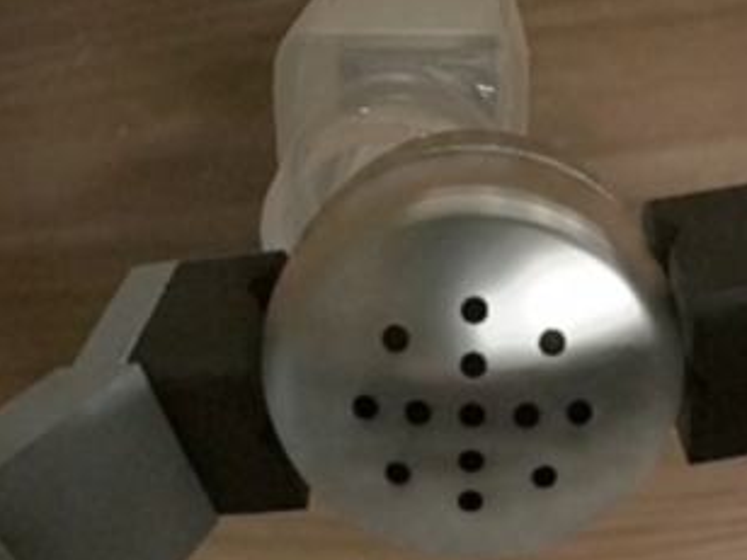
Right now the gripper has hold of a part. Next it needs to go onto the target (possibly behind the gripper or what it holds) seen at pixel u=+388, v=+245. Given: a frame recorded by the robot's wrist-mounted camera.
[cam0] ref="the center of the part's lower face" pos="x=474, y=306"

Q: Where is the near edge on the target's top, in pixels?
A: x=392, y=120
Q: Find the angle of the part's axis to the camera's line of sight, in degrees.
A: 18.4°
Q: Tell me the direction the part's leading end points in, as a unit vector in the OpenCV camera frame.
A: [-0.02, -0.16, 0.99]
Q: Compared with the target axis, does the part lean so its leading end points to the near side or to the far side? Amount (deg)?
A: Far side, 14.8°
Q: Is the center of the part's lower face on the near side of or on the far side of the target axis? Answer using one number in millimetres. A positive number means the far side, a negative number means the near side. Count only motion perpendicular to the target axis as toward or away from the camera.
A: -4.1
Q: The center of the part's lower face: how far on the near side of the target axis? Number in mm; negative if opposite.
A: +4.1
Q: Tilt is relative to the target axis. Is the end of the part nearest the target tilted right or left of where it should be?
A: right
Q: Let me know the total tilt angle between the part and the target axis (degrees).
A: 15.1°
